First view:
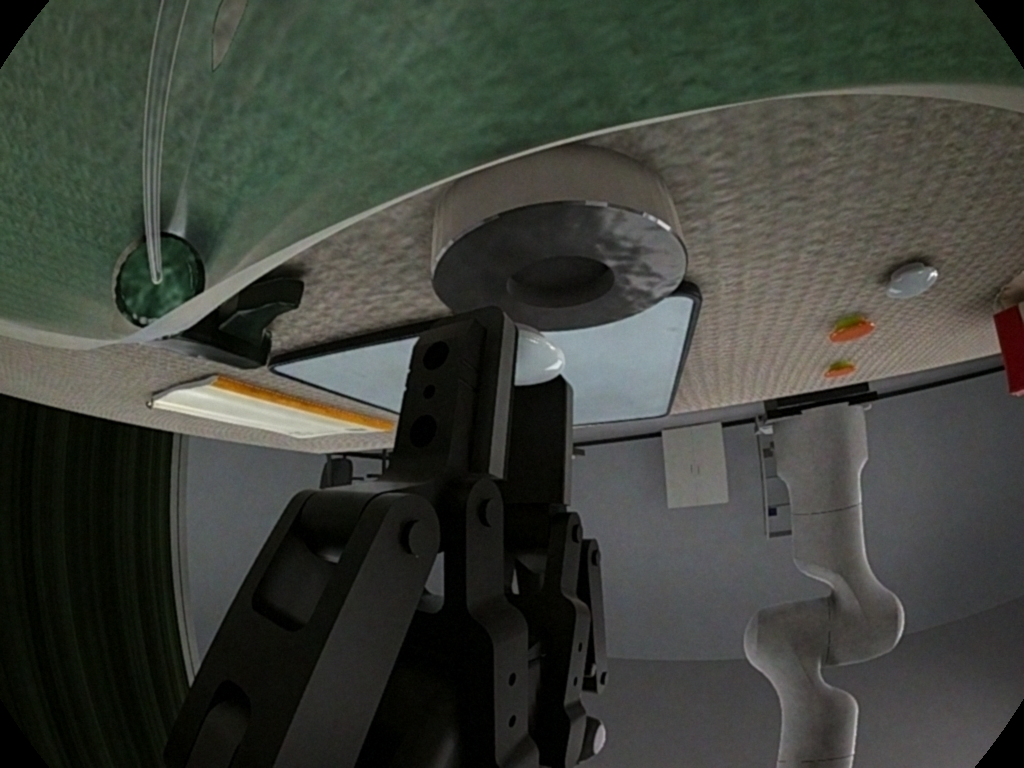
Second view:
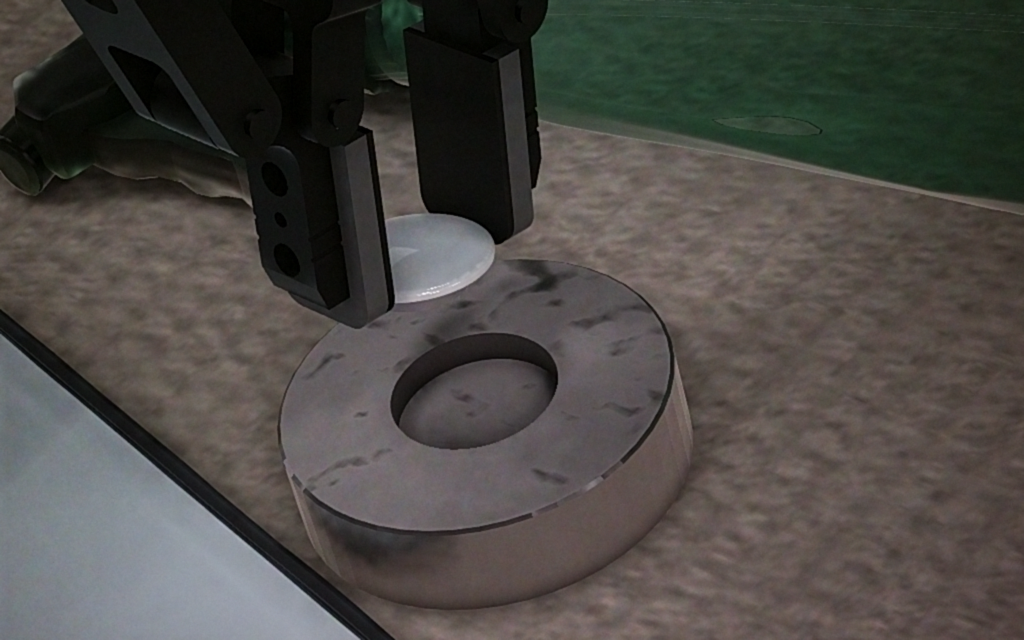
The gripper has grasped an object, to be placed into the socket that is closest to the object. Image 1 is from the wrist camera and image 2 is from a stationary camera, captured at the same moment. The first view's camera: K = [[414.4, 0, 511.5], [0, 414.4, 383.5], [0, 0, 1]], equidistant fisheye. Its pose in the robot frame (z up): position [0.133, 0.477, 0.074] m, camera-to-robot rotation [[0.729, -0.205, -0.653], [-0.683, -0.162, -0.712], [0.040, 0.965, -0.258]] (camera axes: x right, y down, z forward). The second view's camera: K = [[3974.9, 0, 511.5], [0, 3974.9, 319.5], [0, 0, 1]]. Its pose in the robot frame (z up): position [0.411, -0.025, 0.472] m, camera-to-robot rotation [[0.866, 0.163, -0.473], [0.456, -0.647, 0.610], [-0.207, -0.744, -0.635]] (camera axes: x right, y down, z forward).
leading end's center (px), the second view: (416, 285)
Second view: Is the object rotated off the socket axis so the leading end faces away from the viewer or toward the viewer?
toward
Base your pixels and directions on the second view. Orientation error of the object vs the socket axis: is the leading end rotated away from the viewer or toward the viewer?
toward
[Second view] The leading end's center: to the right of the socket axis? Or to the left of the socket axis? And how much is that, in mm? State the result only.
left, 4.6 mm
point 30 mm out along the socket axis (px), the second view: (436, 262)
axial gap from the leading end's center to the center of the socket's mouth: 15.3 mm
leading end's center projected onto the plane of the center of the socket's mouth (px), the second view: (434, 348)
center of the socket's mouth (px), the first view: (561, 284)
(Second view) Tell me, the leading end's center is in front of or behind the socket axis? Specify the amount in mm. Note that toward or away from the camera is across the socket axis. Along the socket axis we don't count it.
behind, 14.0 mm
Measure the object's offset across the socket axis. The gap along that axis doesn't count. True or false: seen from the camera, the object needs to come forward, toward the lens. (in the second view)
True
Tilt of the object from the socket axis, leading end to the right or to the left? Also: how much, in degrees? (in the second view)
left, 7°
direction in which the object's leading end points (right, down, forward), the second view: [0.12, 0.86, 0.49]
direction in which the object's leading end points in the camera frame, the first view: [0.12, -0.91, 0.39]
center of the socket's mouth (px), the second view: (474, 390)
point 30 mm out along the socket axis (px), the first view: (570, 389)
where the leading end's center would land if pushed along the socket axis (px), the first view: (509, 290)
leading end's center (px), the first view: (511, 340)
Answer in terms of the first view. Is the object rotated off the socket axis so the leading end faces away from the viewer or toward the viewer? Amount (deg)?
away, 9°
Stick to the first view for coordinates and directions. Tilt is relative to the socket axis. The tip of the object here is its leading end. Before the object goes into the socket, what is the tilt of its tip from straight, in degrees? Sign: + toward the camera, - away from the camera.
-9°
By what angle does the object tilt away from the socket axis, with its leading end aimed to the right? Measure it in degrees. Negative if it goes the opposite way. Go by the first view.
+8
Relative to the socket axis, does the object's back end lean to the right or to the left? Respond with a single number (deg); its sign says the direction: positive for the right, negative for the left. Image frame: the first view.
-8
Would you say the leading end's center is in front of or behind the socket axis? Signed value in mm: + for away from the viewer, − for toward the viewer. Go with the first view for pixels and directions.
+1.5
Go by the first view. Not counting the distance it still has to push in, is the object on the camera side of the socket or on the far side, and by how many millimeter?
On the far side, 1.5 mm.
